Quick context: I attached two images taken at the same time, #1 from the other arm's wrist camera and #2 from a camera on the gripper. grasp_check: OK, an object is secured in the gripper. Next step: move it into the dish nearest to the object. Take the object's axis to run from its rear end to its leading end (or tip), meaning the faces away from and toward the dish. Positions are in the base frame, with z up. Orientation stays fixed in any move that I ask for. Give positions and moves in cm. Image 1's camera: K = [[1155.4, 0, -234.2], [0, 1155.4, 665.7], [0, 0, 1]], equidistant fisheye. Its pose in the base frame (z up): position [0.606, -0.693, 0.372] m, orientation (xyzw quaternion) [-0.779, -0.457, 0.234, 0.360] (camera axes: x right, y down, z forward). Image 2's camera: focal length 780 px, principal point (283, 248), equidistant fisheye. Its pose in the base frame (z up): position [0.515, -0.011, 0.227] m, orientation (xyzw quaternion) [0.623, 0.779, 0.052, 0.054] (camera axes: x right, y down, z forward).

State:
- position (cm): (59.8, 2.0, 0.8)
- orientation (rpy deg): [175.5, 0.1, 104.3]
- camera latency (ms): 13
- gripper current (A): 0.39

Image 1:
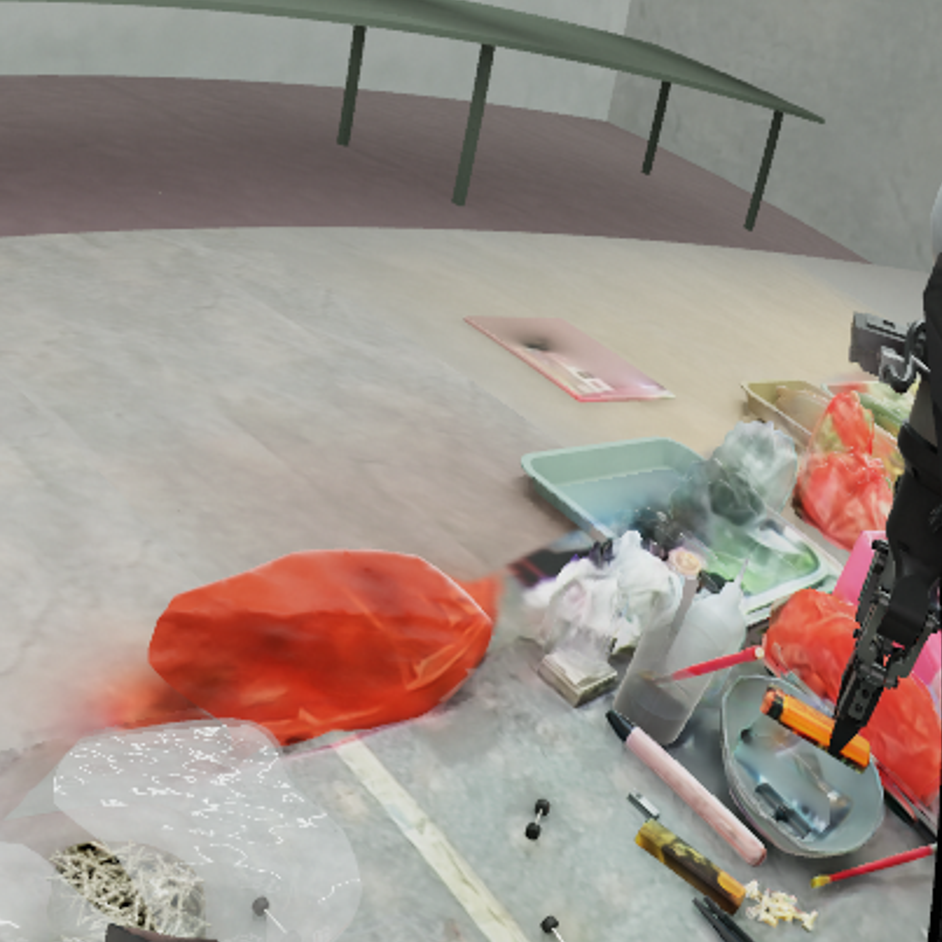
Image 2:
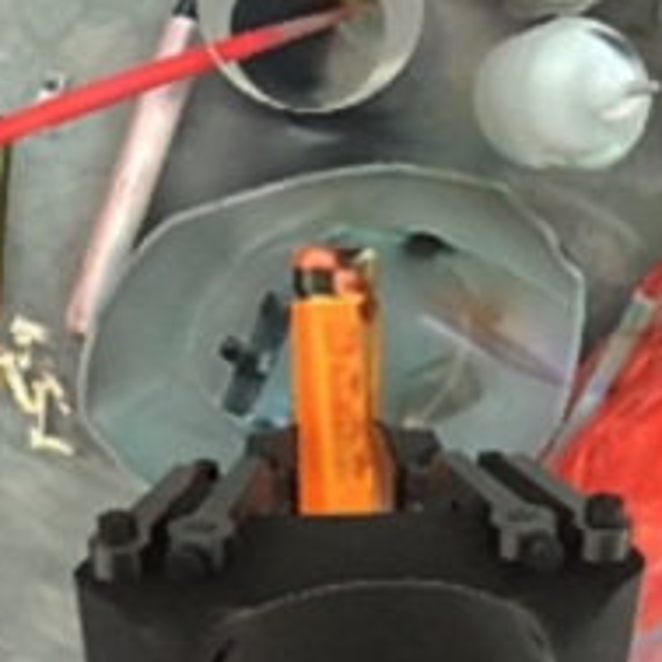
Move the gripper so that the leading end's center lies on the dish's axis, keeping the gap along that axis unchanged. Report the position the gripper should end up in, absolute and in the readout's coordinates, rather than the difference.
(59.9, 2.1, 0.8)
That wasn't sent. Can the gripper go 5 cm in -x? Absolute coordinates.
(54.8, 2.0, 0.8)
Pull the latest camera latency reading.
13 ms
